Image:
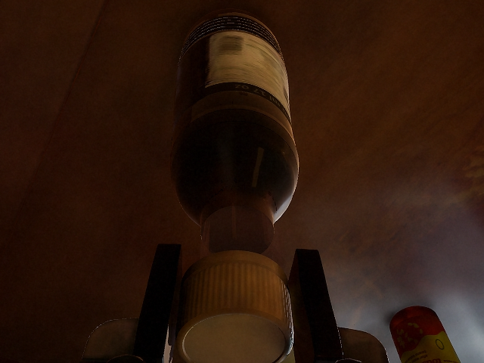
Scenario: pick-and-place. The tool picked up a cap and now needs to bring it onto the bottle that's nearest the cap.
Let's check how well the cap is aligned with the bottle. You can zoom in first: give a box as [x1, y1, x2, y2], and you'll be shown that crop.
[190, 183, 370, 363]
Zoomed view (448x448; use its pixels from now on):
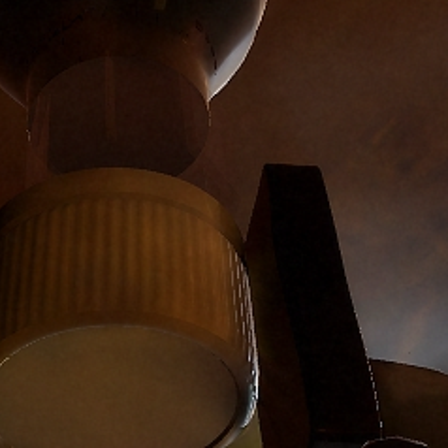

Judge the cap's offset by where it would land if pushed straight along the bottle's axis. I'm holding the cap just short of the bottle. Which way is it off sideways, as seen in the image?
Left.

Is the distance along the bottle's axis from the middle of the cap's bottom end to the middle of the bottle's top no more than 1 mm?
no

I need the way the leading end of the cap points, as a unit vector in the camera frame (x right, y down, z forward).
[-0.02, -0.58, 0.81]

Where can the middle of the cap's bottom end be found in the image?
(111, 263)

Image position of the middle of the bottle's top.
(129, 216)

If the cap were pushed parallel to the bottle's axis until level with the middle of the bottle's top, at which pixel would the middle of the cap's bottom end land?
(110, 234)

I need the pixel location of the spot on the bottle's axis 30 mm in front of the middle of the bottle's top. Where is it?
(142, 434)

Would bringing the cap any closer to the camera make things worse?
No

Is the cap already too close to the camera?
No

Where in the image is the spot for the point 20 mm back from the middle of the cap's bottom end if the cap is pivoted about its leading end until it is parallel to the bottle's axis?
(116, 408)

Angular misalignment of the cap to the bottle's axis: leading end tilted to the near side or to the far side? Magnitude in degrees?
near side, 1 degree

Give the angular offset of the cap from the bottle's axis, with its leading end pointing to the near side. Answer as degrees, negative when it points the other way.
1

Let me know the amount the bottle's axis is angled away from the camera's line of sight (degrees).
47 degrees

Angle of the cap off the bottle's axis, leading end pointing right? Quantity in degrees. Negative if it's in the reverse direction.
1

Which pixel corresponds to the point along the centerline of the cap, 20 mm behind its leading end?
(112, 410)

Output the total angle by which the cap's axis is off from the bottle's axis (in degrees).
2 degrees
